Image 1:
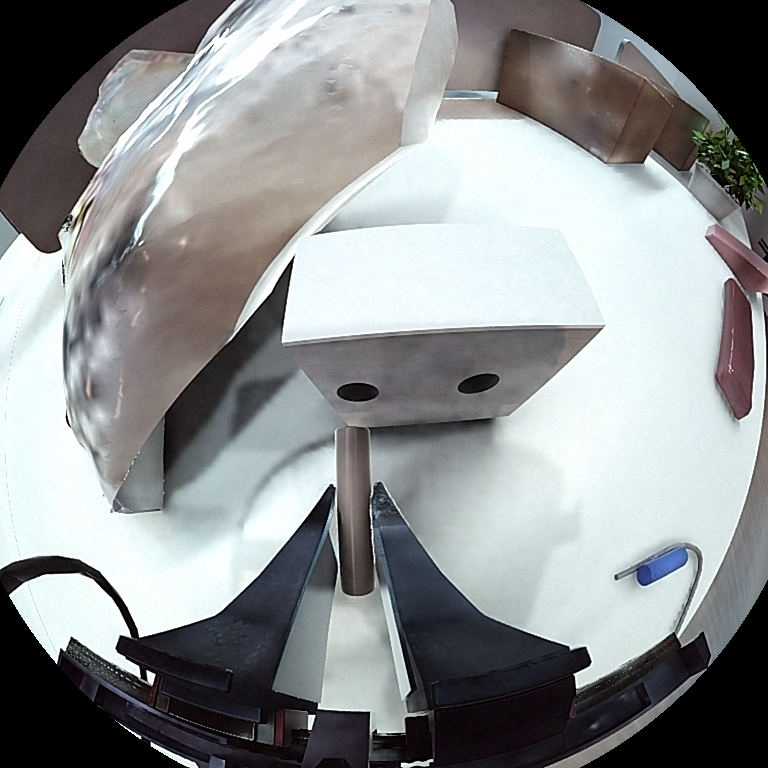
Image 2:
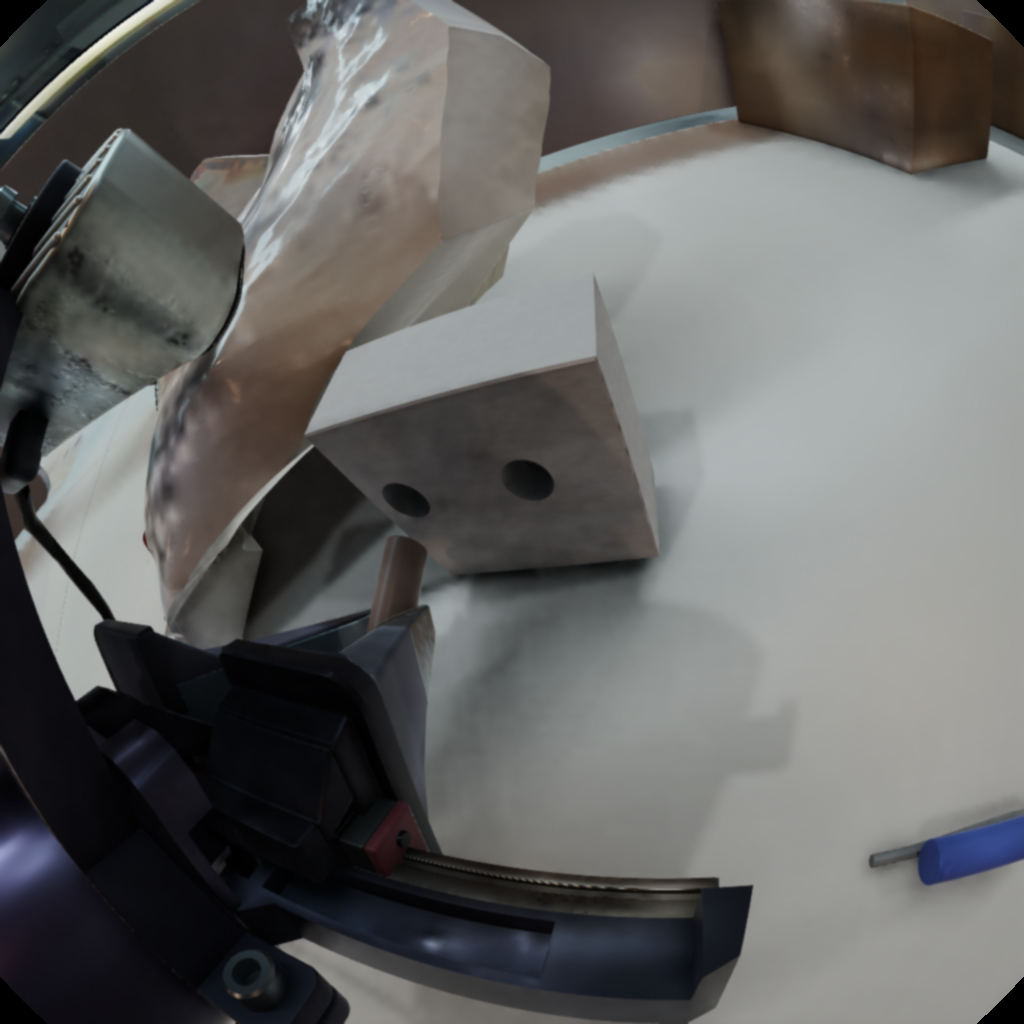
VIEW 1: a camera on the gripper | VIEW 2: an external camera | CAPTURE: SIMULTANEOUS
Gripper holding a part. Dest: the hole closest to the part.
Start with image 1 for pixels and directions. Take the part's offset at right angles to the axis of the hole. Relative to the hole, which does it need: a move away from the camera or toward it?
toward

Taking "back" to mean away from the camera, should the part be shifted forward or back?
forward

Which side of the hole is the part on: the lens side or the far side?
the far side

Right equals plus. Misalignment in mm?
-2.0 mm

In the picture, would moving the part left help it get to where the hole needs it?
No

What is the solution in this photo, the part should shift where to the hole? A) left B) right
B

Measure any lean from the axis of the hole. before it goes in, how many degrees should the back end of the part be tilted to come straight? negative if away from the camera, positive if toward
+4°

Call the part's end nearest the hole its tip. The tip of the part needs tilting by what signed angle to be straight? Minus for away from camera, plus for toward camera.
-4°

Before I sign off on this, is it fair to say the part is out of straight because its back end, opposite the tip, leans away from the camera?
Yes
